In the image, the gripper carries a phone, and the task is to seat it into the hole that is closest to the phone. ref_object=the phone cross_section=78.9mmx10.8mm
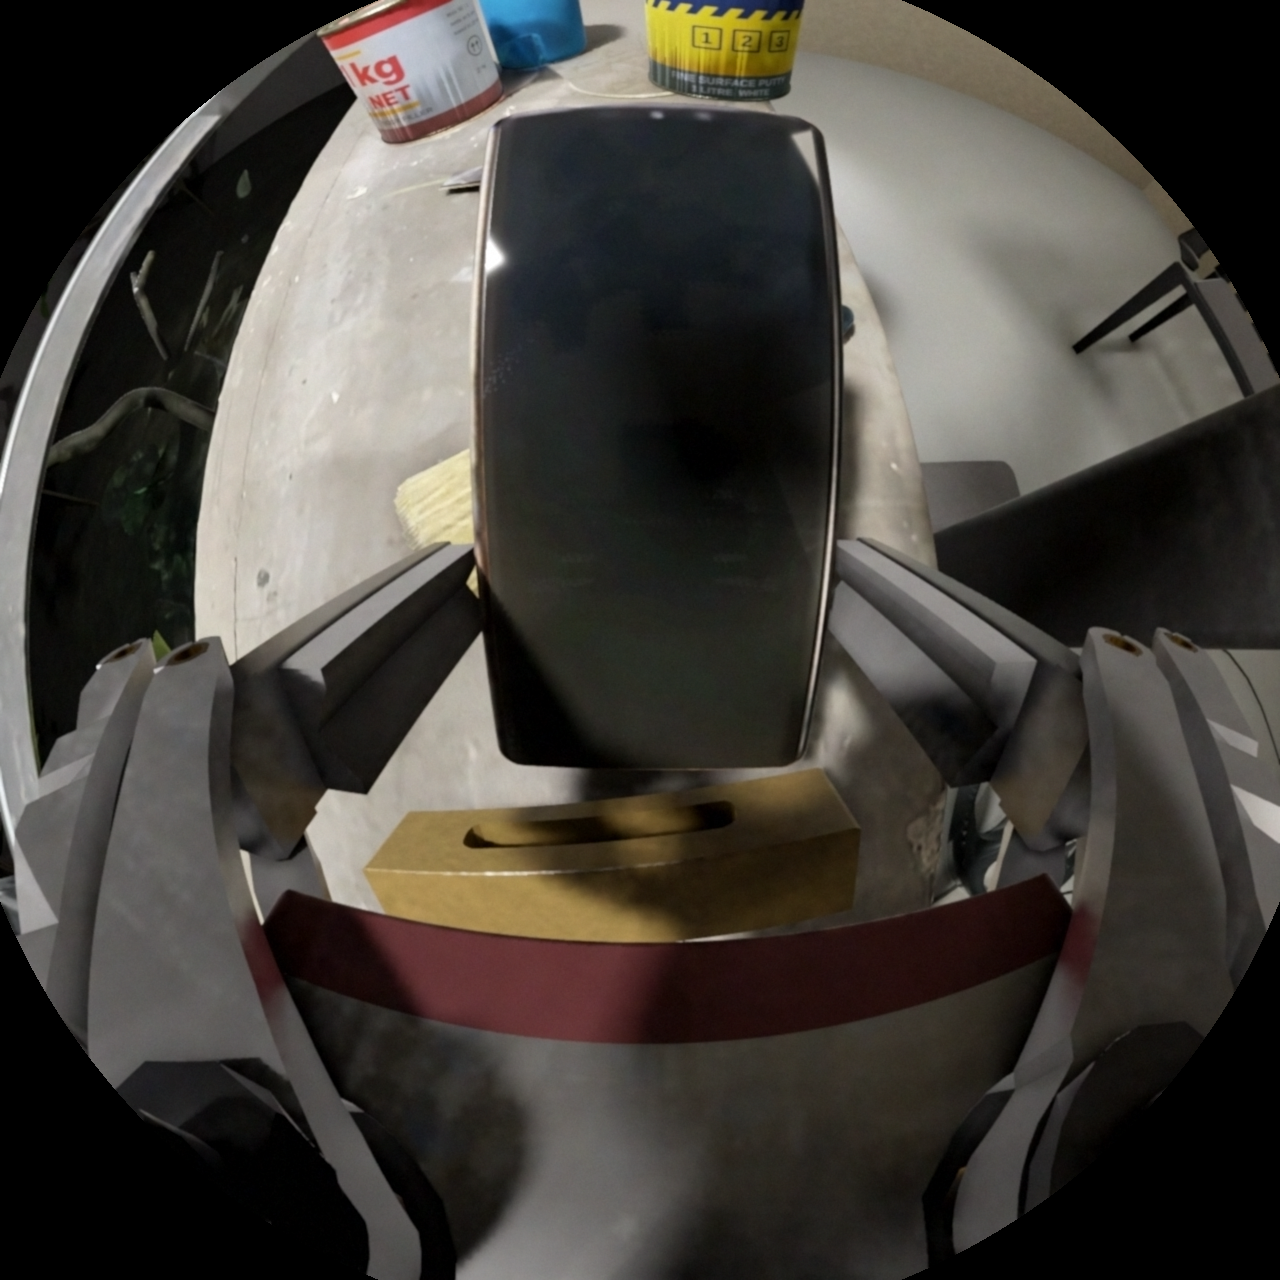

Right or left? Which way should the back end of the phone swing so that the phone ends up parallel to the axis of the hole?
Left
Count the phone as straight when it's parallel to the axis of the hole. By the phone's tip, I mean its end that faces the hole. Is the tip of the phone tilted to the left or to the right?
The tip is tilted to the left.
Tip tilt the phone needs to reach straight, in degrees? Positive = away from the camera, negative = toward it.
-9°
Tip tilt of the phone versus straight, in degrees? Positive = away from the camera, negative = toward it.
+9°
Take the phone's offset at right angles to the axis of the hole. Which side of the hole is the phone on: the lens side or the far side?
the lens side
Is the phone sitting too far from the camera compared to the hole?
No
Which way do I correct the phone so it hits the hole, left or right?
left
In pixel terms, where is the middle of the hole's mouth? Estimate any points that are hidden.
(593, 829)
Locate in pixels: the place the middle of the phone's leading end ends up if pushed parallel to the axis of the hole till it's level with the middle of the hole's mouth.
(664, 830)
